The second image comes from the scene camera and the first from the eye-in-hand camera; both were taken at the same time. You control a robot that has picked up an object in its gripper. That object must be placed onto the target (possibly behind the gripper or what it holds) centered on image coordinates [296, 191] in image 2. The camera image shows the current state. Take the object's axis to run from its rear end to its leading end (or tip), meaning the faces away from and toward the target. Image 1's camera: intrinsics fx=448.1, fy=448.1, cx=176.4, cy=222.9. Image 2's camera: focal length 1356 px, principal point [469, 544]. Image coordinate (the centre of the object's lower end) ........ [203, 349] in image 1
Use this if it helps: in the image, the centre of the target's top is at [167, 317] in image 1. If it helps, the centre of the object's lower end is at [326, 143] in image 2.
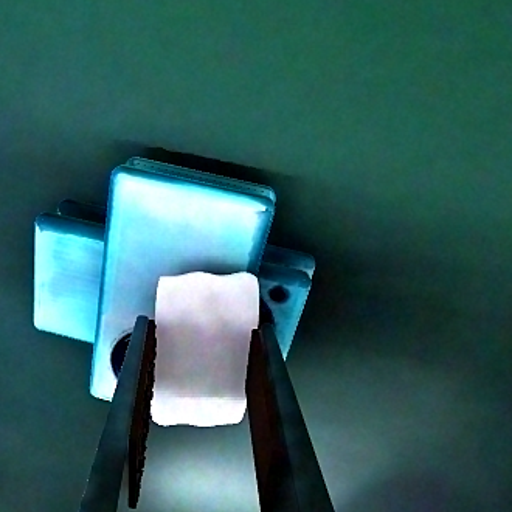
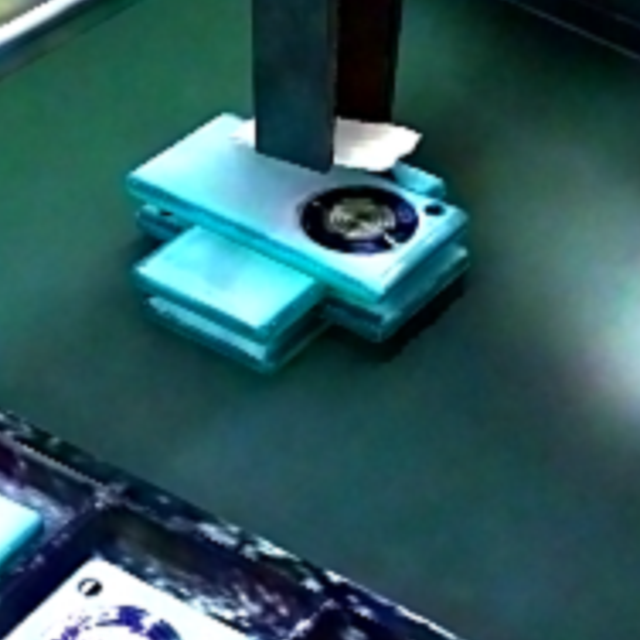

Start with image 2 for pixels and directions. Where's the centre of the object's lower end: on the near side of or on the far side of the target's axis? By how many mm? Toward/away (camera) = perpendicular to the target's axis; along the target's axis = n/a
Far side, 11.7 mm
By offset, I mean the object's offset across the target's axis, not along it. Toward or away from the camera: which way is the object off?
Away from the camera
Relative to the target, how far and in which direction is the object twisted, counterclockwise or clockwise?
It's twisted 6° counterclockwise.
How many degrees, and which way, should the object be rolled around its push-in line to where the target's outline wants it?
6° clockwise.
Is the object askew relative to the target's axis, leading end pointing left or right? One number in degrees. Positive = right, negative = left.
2
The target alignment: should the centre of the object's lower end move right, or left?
Left
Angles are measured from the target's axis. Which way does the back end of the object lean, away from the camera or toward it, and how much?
Away from the camera, 11 degrees.
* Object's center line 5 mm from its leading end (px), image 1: [204, 358]
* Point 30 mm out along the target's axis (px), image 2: [293, 110]
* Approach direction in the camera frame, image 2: [-0.06, 0.67, 0.74]
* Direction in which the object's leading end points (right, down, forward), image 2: [-0.01, 0.80, 0.60]
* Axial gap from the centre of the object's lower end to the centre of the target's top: 11.0 mm
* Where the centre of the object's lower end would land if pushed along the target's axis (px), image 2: [327, 172]
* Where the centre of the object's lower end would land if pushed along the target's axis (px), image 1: [207, 329]
